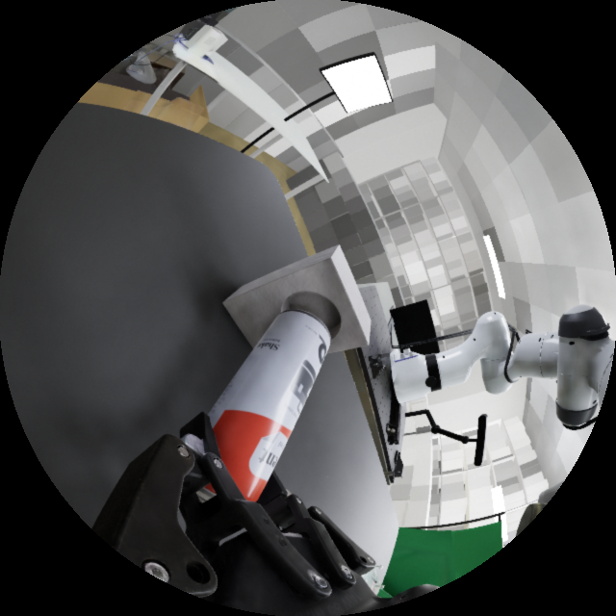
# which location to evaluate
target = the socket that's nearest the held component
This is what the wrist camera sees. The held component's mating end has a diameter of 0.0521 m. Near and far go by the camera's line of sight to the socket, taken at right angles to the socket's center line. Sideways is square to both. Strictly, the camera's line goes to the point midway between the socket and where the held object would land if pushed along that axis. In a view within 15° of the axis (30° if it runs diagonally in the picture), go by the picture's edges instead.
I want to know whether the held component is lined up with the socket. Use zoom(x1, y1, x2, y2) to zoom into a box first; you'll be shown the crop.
zoom(80, 150, 460, 530)
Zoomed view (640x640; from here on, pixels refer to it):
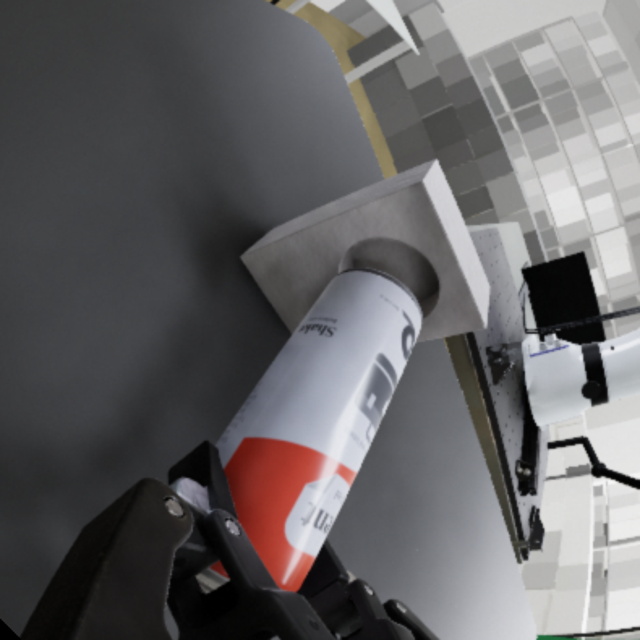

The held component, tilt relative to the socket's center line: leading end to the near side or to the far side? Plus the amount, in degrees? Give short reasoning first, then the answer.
If it were straight, the held component would be seen about 42° from end-on
It's seen about 50° from end-on
Its tail end leans 50 - 42 = 8° to the far side, so its leading end points to the near side
So: near side, 8°

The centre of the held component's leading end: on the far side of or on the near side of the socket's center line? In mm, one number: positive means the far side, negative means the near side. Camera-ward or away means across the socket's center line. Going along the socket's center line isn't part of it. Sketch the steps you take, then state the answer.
Leading end at [375, 306], socket at [387, 284]
Gap along the axis ≈ 4.7 mm
Pushed straight in, it lands at [378, 300]
Its miss has a component of 18.5 px to the far side
Scale that way ≈ 1.49 px/mm
Offset = 18.5 / 1.49 = 12.4 mm
So: 12.4

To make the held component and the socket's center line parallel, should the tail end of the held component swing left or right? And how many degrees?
right, 2°
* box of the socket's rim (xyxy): [338, 237, 439, 325]
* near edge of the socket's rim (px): [408, 244]
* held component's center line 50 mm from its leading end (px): [332, 382]
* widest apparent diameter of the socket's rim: 105 px
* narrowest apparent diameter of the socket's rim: 83 px
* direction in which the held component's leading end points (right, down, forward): [0.36, -0.59, 0.72]
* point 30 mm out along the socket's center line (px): [368, 322]
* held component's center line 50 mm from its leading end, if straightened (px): [339, 376]
